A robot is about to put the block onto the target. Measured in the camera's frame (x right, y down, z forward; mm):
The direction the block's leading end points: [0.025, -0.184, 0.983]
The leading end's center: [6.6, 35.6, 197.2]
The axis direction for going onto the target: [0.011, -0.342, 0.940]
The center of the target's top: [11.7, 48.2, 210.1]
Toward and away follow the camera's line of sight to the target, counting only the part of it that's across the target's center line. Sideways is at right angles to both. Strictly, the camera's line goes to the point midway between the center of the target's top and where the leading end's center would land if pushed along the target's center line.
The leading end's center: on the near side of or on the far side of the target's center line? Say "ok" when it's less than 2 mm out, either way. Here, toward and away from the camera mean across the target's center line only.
Near side
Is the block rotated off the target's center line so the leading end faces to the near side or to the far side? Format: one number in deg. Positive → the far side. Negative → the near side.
9.4
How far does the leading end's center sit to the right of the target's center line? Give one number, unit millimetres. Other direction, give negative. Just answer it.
-3.9
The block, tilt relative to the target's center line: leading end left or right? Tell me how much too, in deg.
Right, 0.2°
